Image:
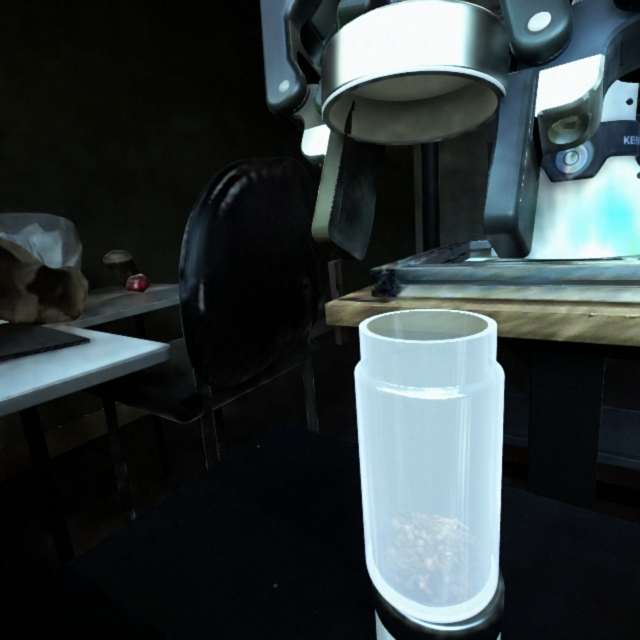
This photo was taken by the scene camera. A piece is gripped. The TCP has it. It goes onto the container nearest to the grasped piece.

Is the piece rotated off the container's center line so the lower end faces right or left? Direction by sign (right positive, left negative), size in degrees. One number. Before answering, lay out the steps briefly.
Lower end at (409, 116)
10 mm back along its center line: (410, 73)
If it were straight, that would be at (408, 71)
The difference has a component of 2.1 px right
At about 4.25 px/mm, that's 2.1 / 4.25 = 0.5 mm
Its upper end leans asin(0.5 / 10) = 3° that way, so its lower end points left
=> -3
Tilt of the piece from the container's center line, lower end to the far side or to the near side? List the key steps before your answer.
If it were straight, the piece would be seen about 103° from end-on
It's seen about 111° from end-on
Its upper end leans 111 - 103 = 8° to the far side, so its lower end points to the near side
=> near side
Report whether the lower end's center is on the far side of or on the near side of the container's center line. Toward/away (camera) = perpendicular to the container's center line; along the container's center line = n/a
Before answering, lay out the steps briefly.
Lower end at (409, 116), container at (425, 323)
Gap along the axis ≈ 54.5 mm
Pushed straight on, it lands at (415, 328)
Its miss has a component of 5.0 px to the near side
Scale that way ≈ 0.88 px/mm
Offset = 5.0 / 0.88 = 5.7 mm
=> near side
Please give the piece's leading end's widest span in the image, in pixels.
186
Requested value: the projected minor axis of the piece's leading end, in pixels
74
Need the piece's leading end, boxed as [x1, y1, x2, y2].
[321, 69, 507, 145]
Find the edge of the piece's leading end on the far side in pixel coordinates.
(410, 145)
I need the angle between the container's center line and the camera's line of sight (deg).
76
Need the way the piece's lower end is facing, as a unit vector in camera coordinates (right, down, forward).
[0.00, 1.00, 0.09]
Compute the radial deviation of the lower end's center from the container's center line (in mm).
6.4
